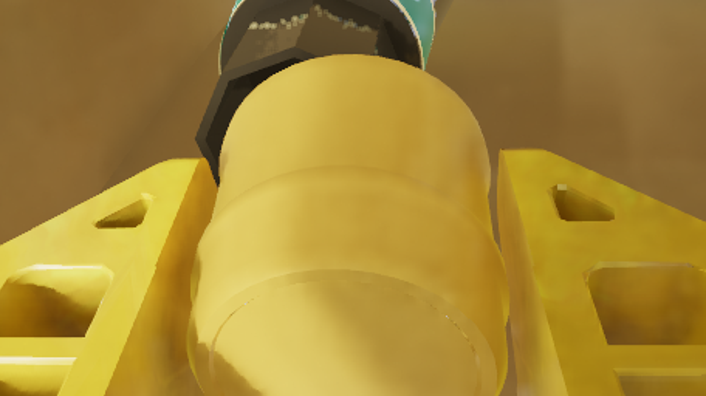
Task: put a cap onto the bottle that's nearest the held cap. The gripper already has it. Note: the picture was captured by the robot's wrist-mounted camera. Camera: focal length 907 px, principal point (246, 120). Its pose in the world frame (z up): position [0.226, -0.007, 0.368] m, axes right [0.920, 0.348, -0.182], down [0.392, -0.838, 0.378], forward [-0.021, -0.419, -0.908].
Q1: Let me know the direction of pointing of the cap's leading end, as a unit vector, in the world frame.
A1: [-0.13, 0.19, -0.97]

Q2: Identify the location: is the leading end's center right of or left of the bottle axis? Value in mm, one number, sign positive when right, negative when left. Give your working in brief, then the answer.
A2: Leading end at (352, 166), bottle at (294, 145)
Gap along the axis ≈ 7.7 mm
Pushed straight on, it lands at (356, 142)
Its miss has a component of 60.1 px right
Scale that way ≈ 7.29 px/mm
Offset = 60.1 / 7.29 = 8.2 mm
Final answer: 8.2

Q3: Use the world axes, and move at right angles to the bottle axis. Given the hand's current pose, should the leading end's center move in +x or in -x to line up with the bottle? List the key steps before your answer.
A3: Move right ≈ -8.2 mm, along [0.99, 0.17, 0.00]
Move away from the camera ≈ 2.8 mm, along [0.17, -0.99, 0.00]
x: -8.2 × 0.99 + 2.8 × 0.17 = -7.6 mm
Final answer: -x

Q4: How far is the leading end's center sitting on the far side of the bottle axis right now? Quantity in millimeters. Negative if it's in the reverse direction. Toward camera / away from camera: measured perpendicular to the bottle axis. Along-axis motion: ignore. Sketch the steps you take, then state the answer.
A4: Leading end at (352, 166), bottle at (294, 145)
Gap along the axis ≈ 7.7 mm
Pushed straight on, it lands at (356, 142)
Its miss has a component of 18.6 px toward the camera
Scale that way ≈ 6.61 px/mm
Offset = 18.6 / 6.61 = 2.8 mm
Final answer: -2.8

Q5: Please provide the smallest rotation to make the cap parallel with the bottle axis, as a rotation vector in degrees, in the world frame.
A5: [-11, -7, 0]

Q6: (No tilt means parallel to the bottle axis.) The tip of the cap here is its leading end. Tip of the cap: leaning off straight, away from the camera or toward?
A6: Toward

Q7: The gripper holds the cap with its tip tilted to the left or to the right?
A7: The tip is tilted to the left.

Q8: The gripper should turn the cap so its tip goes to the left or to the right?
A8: So the tip goes to the right.

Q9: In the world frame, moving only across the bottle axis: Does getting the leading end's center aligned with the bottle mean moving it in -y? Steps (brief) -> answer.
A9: Move right ≈ -8.2 mm, along [0.99, 0.17, 0.00]
Move away from the camera ≈ 2.8 mm, along [0.17, -0.99, 0.00]
y: -8.2 × 0.17 + 2.8 × -0.99 = -4.2 mm
Final answer: Yes

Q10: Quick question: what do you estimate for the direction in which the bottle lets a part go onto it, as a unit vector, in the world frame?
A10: [0.00, 0.00, -1.00]
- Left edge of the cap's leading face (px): (224, 140)
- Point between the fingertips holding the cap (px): (347, 177)
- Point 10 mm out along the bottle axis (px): (283, 176)
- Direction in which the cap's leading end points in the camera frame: [0.12, -0.58, 0.81]
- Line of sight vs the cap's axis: 38°
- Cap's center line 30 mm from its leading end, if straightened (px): (329, 294)
